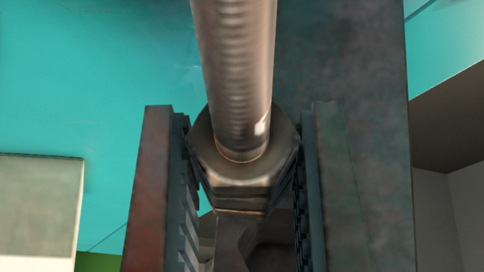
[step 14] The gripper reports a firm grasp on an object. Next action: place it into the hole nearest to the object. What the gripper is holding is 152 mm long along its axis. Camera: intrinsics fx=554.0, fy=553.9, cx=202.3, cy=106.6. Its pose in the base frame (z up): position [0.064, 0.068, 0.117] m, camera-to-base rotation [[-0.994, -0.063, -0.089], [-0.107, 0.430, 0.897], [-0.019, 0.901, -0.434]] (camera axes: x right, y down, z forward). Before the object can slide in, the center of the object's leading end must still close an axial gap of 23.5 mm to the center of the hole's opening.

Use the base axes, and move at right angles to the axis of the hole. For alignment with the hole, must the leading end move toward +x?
no
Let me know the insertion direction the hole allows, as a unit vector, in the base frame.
[-0.19, 0.98, 0.00]
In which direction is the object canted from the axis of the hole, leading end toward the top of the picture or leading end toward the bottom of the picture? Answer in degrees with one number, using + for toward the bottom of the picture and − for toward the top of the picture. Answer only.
-1
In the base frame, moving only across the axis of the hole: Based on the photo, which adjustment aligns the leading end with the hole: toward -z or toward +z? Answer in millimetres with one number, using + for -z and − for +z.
-8.6
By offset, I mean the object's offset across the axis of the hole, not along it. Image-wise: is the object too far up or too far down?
Too far up
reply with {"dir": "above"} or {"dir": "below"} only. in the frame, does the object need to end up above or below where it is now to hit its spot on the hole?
{"dir": "below"}
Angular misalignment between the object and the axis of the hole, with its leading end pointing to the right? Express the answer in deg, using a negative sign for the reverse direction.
0
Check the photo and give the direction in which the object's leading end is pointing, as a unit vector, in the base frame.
[-0.19, 0.98, -0.01]
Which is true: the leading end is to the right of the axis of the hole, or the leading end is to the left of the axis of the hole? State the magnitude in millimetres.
left, 8.1 mm
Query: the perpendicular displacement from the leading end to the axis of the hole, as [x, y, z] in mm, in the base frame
[-8.1, -1.5, 8.6]
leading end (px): (244, 179)
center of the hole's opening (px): (282, 247)
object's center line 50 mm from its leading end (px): (236, 51)
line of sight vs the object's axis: 18°
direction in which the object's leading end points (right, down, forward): [0.09, 0.42, 0.90]
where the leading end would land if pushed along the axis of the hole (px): (245, 210)
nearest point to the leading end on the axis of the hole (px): (288, 222)
